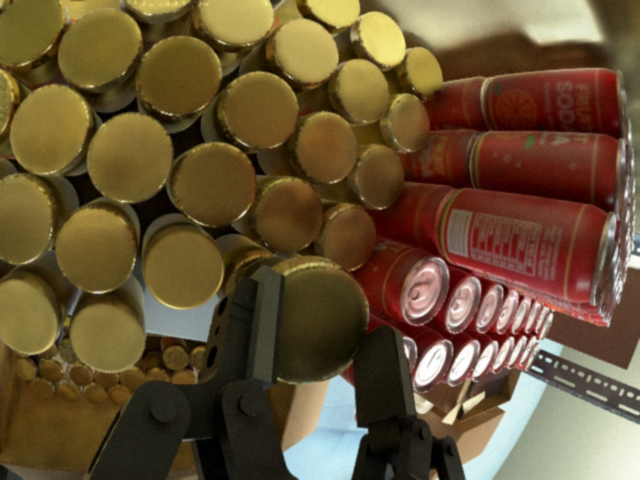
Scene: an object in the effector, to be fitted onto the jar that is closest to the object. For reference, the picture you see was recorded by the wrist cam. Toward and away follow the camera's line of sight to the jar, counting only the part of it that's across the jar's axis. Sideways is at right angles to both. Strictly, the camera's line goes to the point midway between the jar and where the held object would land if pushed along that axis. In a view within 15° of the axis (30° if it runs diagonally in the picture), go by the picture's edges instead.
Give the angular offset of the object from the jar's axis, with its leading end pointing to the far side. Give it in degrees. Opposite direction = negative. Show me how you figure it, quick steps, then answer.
Leading end at [303, 318]
10 mm back along its center line: [313, 328]
If it were straight, that would be at [315, 329]
The difference has a component of 2.3 px to the near side
At about 2.05 px/mm, that's 2.3 / 2.05 = 1.1 mm
Its back end leans asin(1.1 / 10) = 6° that way, so its leading end points to the far side
So: 6

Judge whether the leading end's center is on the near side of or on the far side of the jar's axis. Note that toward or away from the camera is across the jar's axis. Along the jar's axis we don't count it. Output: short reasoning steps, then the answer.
Leading end at [303, 318], jar at [329, 343]
Gap along the axis ≈ 7.0 mm
Pushed straight on, it lands at [295, 311]
Its miss has a component of 46.7 px to the near side
Scale that way ≈ 1.73 px/mm
Offset = 46.7 / 1.73 = 27.0 mm
So: Near side

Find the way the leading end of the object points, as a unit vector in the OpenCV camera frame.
[-0.43, -0.13, 0.89]

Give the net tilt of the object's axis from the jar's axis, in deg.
6°
